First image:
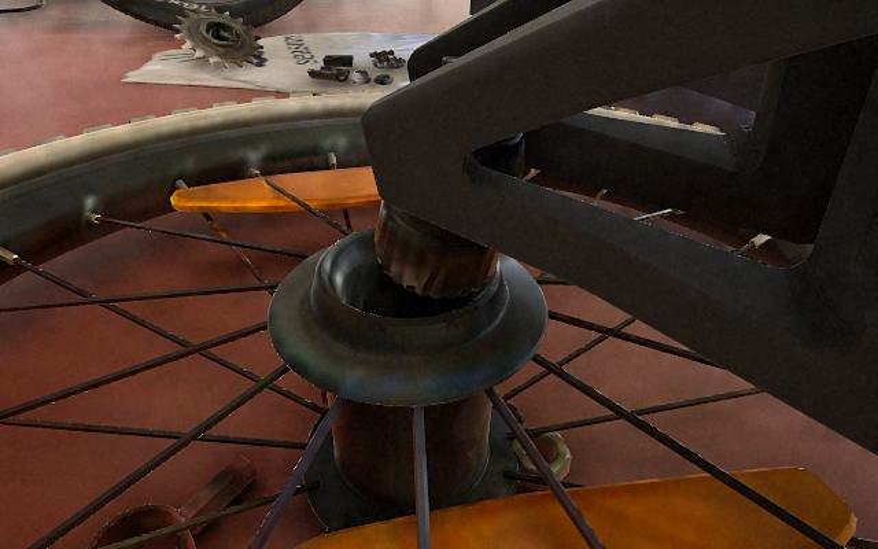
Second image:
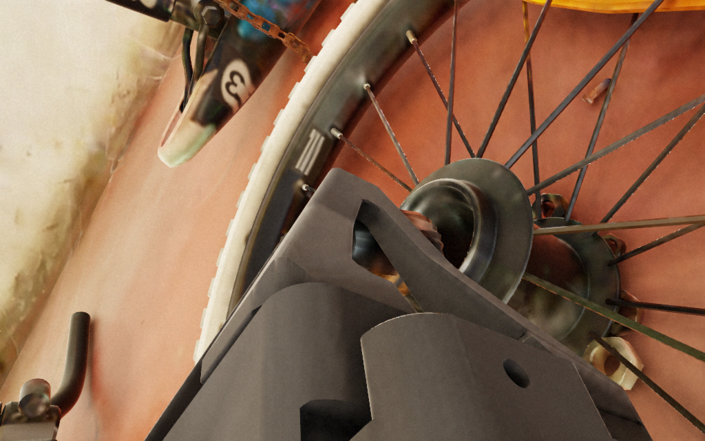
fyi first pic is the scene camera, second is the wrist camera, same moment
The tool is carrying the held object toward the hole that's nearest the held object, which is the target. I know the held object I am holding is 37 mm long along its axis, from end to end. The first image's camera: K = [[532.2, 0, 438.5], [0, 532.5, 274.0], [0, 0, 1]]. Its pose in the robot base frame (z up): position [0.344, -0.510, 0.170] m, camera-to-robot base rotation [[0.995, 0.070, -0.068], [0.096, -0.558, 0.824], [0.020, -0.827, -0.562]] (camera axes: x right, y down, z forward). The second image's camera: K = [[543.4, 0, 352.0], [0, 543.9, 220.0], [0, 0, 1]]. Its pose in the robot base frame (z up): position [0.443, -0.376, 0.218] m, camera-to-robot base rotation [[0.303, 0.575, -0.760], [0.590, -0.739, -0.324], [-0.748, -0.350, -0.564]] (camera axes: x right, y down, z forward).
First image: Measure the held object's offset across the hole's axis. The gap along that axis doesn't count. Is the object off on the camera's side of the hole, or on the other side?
the camera's side
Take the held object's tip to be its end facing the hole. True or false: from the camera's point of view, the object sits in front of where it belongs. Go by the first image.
True
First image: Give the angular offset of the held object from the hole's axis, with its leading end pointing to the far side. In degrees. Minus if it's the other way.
10
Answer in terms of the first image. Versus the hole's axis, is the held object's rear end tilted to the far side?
No
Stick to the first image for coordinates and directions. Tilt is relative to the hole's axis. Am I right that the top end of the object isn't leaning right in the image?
No
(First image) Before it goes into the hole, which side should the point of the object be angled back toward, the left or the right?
It should be angled back toward the right.
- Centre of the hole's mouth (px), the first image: (409, 264)
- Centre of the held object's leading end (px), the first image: (433, 260)
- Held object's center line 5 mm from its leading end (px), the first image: (438, 240)
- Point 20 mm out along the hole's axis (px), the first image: (407, 173)
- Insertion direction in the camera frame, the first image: [-0.02, 0.83, 0.56]
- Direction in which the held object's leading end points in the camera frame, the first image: [-0.20, 0.71, 0.68]
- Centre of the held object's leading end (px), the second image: (415, 254)
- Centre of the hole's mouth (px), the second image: (425, 237)
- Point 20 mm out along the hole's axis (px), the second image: (377, 212)
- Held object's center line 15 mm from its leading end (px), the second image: (377, 249)
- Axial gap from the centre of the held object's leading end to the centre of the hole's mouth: 4 mm
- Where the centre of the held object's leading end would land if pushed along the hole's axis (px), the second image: (424, 258)
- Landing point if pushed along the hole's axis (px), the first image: (433, 277)
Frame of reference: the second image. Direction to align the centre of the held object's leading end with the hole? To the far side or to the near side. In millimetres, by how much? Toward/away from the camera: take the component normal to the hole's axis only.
3 mm to the far side
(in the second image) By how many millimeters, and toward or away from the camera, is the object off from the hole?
3 mm toward the camera.
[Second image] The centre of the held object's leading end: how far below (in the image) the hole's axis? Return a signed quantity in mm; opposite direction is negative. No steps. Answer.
6
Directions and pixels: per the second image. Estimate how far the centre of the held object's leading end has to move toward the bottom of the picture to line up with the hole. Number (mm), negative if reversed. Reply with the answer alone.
-6
